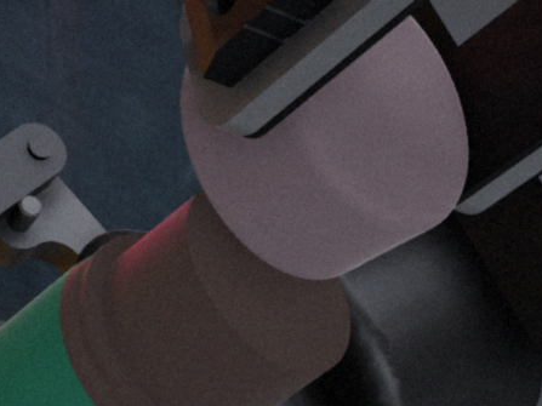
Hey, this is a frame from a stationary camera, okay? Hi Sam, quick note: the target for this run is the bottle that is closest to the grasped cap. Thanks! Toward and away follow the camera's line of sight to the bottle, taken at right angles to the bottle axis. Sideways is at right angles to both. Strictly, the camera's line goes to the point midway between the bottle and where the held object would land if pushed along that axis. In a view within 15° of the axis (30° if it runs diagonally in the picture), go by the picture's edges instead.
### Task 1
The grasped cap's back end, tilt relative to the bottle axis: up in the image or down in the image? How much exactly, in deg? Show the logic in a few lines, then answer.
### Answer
Leading end at [280, 153]
20 mm back along its center line: [380, 97]
If it were straight, that would be at [376, 75]
The difference has a component of 20.1 px down in the image
At about 7.27 px/mm, that's 20.1 / 7.27 = 2.8 mm
Its back end leans asin(2.8 / 20) = 8° that way, so its leading end points up in the image
So: Down, 8°
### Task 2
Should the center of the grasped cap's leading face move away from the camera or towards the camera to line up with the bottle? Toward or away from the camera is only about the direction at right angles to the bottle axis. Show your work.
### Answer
Leading end at [280, 153], bottle at [272, 275]
Gap along the axis ≈ 6.9 mm
Pushed straight on, it lands at [249, 178]
Its miss has a component of 41.4 px away from the camera
Scale that way ≈ 3.79 px/mm
Offset = 41.4 / 3.79 = 10.9 mm
So: Towards
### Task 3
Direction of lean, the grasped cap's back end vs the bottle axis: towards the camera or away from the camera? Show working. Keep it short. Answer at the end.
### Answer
Leading end at [280, 153]
20 mm back along its center line: [380, 97]
If it were straight, that would be at [376, 75]
The difference has a component of 7.7 px towards the camera
At about 3.44 px/mm, that's 7.7 / 3.44 = 2.2 mm
Its back end leans asin(2.2 / 20) = 6° that way, so its leading end points away from the camera
So: Towards
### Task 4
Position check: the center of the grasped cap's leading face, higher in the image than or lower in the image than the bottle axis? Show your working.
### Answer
Leading end at [280, 153], bottle at [272, 275]
Gap along the axis ≈ 6.9 mm
Pushed straight on, it lands at [249, 178]
Its miss has a component of 90.2 px up in the image
Scale that way ≈ 6.92 px/mm
Offset = 90.2 / 6.92 = 13.0 mm
So: Higher
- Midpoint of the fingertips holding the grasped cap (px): [353, 98]
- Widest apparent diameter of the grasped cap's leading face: 274 px
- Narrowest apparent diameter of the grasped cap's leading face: 167 px
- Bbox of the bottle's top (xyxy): [188, 181, 352, 371]
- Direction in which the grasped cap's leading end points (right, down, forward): [-0.70, 0.28, 0.66]
